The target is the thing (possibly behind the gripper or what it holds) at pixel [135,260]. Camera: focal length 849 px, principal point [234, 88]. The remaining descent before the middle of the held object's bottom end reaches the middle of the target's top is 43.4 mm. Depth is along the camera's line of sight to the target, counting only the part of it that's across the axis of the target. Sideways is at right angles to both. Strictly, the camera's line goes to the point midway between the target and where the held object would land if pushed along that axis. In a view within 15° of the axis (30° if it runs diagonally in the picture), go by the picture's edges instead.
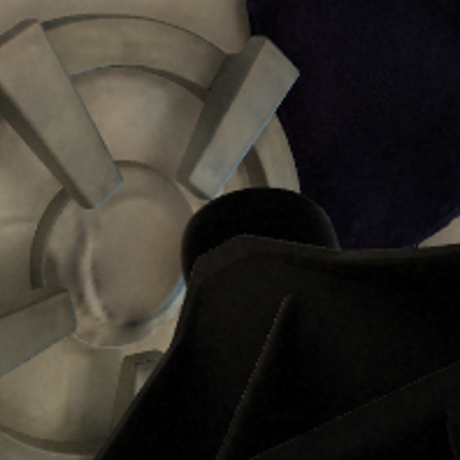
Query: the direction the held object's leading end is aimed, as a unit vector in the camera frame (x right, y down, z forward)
[-0.08, -0.52, 0.85]

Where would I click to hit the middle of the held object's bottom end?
[256, 233]

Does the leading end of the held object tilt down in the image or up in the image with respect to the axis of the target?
up

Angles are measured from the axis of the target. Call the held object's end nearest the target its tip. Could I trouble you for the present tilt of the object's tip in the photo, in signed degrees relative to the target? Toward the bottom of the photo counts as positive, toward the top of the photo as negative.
-39°

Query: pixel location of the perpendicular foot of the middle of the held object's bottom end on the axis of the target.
[235, 296]

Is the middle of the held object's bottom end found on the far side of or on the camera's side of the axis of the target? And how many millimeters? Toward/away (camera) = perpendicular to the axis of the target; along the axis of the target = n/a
far side, 0.8 mm

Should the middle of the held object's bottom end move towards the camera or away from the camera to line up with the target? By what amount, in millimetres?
towards, 0.8 mm

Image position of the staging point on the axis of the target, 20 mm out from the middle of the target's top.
[177, 275]

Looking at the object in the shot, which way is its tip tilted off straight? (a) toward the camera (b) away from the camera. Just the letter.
b

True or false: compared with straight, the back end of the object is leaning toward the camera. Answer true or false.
true

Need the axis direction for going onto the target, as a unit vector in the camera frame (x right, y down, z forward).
[-0.61, -0.03, 0.79]

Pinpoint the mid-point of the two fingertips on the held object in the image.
[260, 290]

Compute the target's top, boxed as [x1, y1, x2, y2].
[74, 193, 189, 326]

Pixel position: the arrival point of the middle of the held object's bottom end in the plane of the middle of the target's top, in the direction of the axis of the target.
[154, 207]

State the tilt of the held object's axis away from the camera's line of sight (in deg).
42°

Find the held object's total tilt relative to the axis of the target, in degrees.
43°
